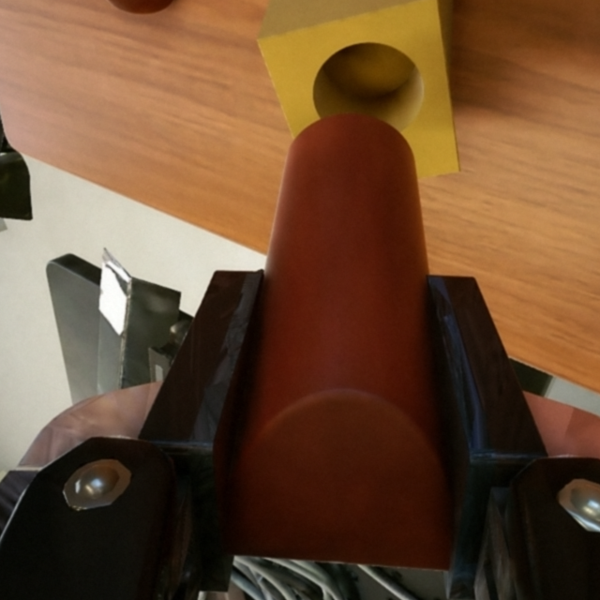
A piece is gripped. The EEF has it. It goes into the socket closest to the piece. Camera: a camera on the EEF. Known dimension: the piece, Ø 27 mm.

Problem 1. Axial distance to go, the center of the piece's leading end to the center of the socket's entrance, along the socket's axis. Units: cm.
3.40 cm

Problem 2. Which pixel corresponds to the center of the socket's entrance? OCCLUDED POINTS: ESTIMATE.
(367, 95)

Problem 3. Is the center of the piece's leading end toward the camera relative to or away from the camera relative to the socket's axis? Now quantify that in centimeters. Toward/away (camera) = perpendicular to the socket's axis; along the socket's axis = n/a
toward, 0.21 cm

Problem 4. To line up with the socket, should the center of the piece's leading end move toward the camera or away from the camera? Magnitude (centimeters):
away, 0.21 cm

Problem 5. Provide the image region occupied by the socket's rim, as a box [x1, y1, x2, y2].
[312, 42, 423, 141]

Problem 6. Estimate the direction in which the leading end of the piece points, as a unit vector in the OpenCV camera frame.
[0.05, -0.66, 0.75]

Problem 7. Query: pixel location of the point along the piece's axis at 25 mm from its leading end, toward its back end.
(347, 251)

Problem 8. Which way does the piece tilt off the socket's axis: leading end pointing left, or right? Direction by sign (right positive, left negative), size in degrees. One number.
-0.7

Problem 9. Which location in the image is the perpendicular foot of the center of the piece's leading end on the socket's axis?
(366, 180)

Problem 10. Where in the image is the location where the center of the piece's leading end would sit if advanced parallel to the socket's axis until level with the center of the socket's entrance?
(353, 87)

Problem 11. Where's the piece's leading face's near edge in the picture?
(350, 112)

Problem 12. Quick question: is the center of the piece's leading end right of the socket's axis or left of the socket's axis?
left

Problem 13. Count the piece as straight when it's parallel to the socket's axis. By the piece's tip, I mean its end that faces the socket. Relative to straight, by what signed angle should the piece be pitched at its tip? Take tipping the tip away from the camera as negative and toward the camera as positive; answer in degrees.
+4.4°

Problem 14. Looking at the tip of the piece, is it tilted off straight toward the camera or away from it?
Away
